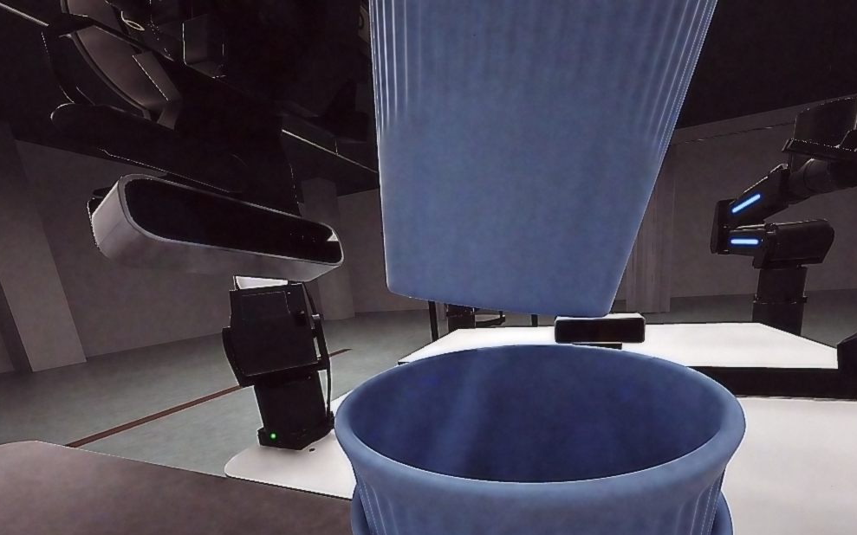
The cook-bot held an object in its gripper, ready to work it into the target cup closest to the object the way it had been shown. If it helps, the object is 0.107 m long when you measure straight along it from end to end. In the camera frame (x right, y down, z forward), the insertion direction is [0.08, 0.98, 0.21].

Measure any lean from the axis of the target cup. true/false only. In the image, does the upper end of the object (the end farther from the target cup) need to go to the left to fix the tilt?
true
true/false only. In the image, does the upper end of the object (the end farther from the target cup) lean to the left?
false
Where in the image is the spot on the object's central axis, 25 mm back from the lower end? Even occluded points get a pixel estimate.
(508, 202)
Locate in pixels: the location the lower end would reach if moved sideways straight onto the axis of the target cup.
(514, 305)
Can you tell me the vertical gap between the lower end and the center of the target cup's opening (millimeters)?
18.0
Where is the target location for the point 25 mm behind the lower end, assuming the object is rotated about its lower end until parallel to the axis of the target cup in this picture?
(488, 201)
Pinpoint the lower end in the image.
(494, 302)
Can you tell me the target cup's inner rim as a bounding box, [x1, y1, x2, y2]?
[349, 345, 720, 479]
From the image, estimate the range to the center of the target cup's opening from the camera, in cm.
8.0 cm
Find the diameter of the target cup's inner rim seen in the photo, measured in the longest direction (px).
371
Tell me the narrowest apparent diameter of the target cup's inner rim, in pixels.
133
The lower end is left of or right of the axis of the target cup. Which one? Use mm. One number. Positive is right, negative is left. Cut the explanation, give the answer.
-4.7
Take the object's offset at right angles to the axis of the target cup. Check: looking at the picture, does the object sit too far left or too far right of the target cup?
Too far left
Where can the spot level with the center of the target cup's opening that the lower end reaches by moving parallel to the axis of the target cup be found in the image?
(498, 367)
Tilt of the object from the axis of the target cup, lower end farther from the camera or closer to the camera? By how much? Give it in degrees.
2° closer
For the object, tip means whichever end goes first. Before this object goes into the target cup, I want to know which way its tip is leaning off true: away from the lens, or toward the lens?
Toward the lens
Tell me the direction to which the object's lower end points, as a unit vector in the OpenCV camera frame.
[-0.11, 0.97, 0.19]
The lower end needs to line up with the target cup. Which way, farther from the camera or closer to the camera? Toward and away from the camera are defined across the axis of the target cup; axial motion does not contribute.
Closer
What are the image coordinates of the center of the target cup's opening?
(518, 381)
